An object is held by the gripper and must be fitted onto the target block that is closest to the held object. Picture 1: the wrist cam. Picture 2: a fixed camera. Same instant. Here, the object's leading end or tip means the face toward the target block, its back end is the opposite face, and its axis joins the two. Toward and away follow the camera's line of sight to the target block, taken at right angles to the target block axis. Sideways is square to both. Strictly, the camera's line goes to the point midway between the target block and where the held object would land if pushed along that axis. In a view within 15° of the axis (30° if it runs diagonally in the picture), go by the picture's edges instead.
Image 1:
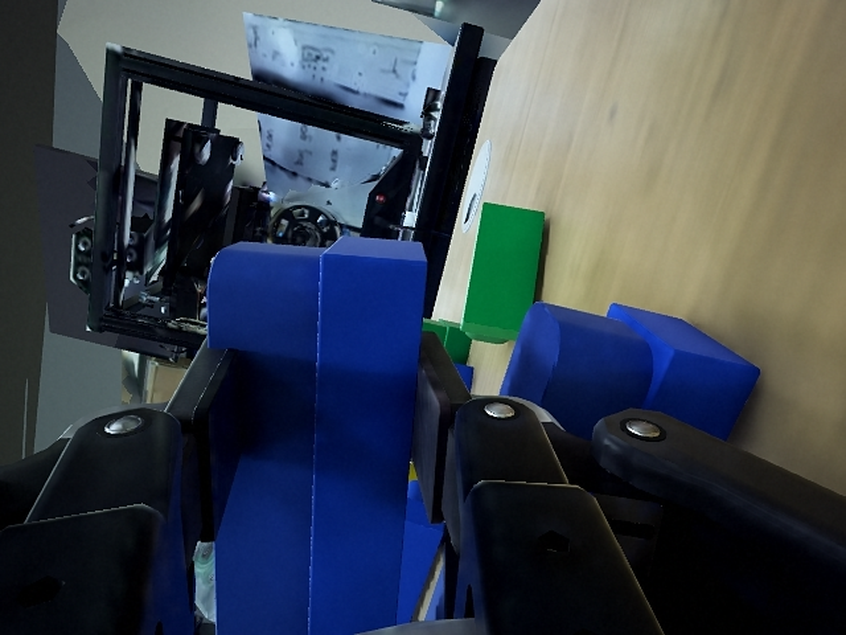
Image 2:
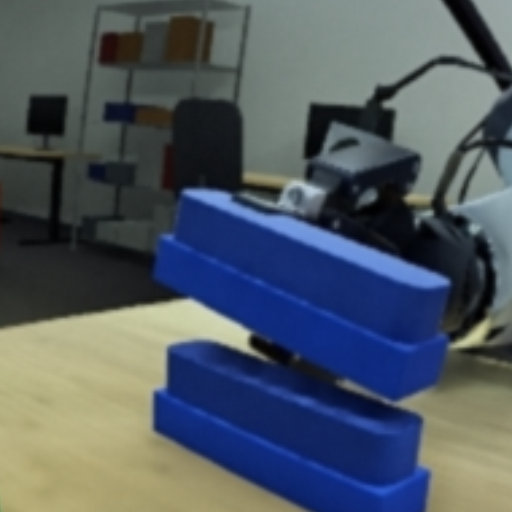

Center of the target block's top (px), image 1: (470, 532)
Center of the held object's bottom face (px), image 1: (401, 513)
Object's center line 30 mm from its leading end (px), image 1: (275, 507)
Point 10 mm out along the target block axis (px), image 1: (432, 526)
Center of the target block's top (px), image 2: (281, 379)
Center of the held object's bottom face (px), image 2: (282, 327)
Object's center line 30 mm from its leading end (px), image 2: (298, 255)
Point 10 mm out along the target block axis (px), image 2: (283, 355)
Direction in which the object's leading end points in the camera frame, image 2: [-0.26, 0.93, 0.25]
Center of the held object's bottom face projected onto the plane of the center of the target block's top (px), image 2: (278, 374)
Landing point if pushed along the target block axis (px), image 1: (478, 527)
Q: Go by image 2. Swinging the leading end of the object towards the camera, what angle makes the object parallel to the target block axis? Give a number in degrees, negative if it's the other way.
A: +6
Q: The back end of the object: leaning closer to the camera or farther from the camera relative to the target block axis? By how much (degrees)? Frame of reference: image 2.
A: Closer, 6°
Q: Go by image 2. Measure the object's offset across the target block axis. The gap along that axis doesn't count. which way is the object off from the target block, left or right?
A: left
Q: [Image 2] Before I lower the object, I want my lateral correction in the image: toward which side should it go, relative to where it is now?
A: The right.
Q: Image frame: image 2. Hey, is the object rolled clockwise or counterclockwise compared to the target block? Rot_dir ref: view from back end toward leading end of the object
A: Counterclockwise
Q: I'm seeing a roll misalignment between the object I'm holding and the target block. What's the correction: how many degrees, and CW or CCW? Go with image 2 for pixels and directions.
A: 4° CW
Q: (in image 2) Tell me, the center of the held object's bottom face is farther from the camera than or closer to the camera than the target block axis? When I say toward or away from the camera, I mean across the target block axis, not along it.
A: Farther
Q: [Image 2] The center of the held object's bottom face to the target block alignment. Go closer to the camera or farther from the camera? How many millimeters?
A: Closer, 7 mm
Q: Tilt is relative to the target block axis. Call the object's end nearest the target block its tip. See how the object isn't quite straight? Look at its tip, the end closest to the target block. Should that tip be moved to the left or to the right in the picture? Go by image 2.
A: Right
